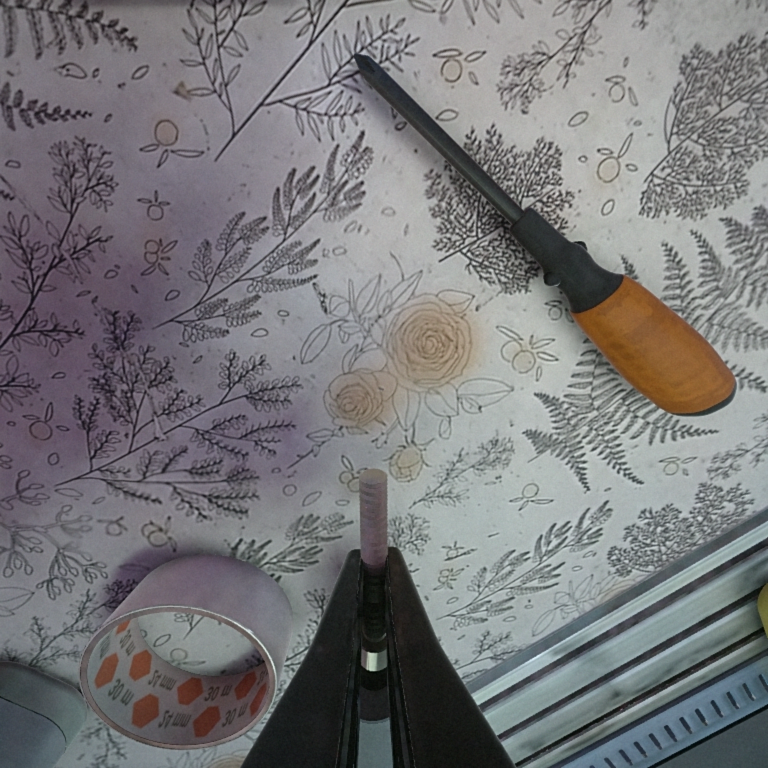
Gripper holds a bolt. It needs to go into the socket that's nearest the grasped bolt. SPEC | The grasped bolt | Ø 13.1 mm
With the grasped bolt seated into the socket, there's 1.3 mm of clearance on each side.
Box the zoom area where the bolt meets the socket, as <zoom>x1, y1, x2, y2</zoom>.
<zoom>230, 408, 590, 768</zoom>
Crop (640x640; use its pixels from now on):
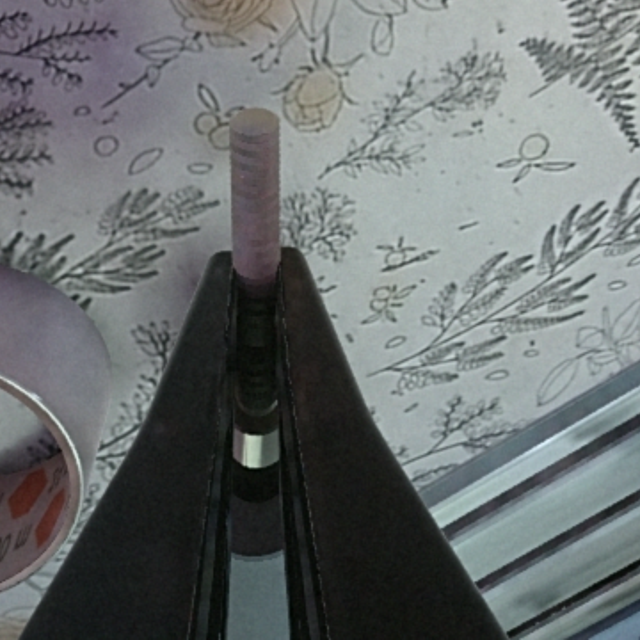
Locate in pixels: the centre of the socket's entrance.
(257, 451)
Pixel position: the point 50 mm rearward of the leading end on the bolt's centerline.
(255, 188)
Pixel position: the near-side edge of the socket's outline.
(259, 502)
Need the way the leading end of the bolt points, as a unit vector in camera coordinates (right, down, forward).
[0.00, 0.98, 0.20]
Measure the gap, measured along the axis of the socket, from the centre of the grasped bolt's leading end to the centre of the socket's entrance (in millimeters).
14.5 mm
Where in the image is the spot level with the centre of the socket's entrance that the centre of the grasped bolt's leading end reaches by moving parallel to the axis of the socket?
(261, 485)
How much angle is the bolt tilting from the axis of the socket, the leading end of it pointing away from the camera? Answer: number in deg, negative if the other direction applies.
0
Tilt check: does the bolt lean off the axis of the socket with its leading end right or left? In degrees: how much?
Left, 2 deg
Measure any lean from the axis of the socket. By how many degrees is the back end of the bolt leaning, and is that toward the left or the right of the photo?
2°, toward the right.
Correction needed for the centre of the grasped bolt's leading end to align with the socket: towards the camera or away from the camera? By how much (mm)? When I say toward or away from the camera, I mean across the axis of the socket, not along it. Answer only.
Away, 5.5 mm
